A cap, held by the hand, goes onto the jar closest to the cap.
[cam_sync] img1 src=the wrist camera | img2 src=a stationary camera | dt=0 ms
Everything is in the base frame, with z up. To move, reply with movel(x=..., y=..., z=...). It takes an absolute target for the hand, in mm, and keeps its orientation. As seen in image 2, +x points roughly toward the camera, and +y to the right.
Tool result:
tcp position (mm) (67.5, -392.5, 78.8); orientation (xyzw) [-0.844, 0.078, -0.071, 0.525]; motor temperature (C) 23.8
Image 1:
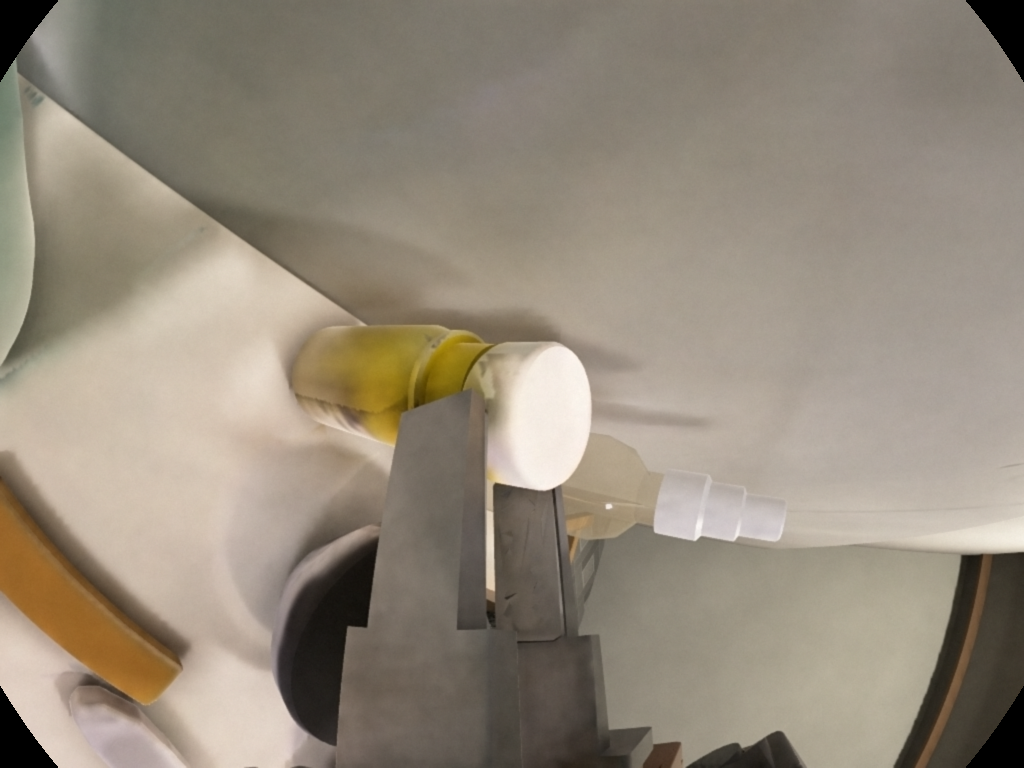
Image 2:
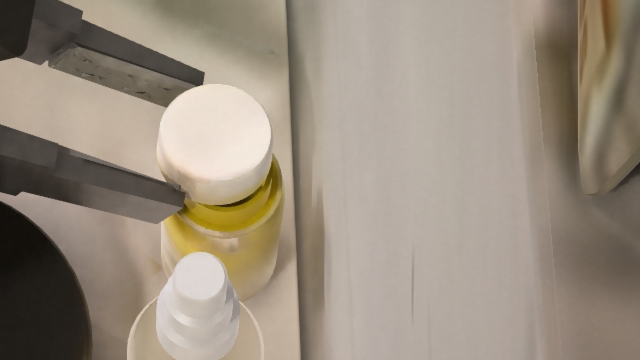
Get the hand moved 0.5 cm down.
movel(x=67.5, y=-392.5, z=73.8)

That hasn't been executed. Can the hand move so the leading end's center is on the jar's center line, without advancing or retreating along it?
movel(x=69.2, y=-389.3, z=78.8)
